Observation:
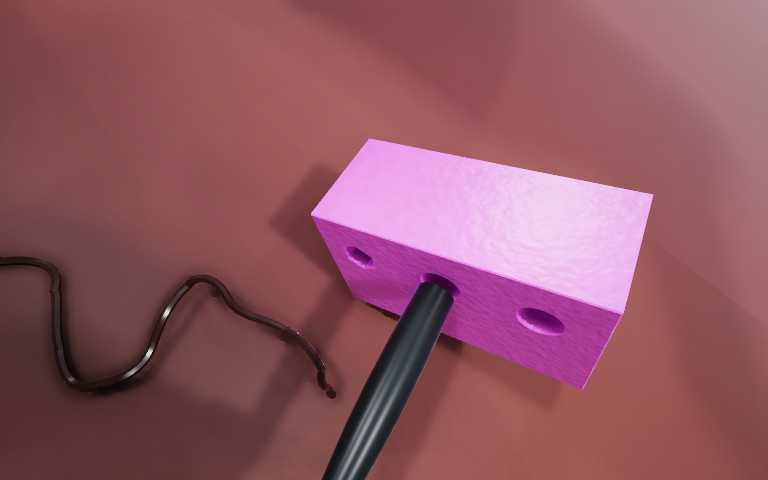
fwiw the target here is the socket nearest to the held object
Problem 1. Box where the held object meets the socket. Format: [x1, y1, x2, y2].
[330, 220, 530, 420]
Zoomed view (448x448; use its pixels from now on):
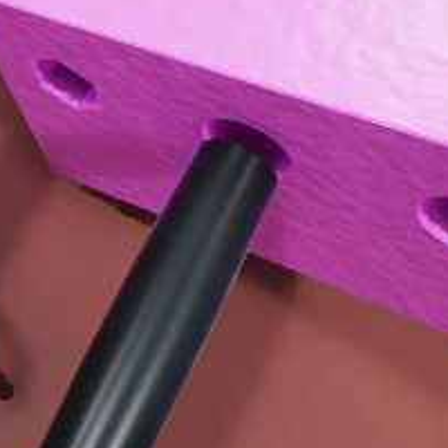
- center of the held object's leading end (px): (238, 163)
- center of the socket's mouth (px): (246, 149)
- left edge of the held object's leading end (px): (199, 142)
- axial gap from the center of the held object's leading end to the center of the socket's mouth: 3.1 mm
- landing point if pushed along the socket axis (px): (244, 152)
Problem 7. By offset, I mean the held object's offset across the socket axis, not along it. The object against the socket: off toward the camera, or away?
away
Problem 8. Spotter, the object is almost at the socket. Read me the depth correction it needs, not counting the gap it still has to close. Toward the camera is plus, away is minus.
+1.9 mm
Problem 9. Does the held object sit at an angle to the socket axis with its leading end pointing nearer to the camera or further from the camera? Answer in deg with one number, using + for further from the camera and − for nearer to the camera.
-1
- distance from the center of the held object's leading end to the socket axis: 1.9 mm
